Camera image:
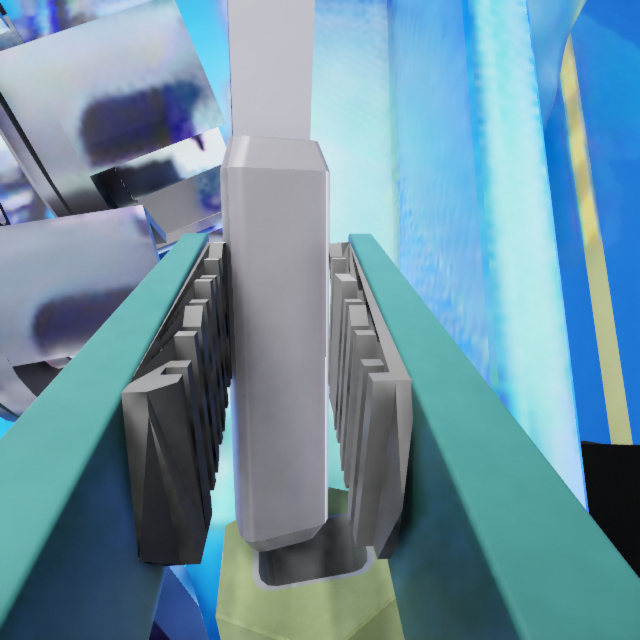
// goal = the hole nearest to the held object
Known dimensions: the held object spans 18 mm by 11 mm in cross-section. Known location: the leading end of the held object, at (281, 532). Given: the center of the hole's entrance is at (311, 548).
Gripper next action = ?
Swing the held object's rear end 6° to the left and 4° toward the viewer, pivoting on its leading end. Twist it 14° clockwise, as seen from its rear end. Move the held object 5.6 mm to the right and 2.9 mm toward the viewer. Then slide it straight in.
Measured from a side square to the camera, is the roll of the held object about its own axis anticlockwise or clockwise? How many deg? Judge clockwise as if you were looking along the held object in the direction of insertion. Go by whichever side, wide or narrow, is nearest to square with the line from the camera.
15° anticlockwise
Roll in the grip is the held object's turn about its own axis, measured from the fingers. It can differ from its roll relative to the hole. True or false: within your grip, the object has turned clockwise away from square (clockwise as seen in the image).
False
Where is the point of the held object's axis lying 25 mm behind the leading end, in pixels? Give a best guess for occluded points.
(279, 421)
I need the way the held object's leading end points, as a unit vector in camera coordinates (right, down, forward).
[0.00, 0.97, 0.23]
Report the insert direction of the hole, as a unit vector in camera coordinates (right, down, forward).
[0.09, 0.95, 0.31]
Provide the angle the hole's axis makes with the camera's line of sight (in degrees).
45
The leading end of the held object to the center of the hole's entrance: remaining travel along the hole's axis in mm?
2.6 mm
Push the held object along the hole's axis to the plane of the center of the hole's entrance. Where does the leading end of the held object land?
(283, 542)
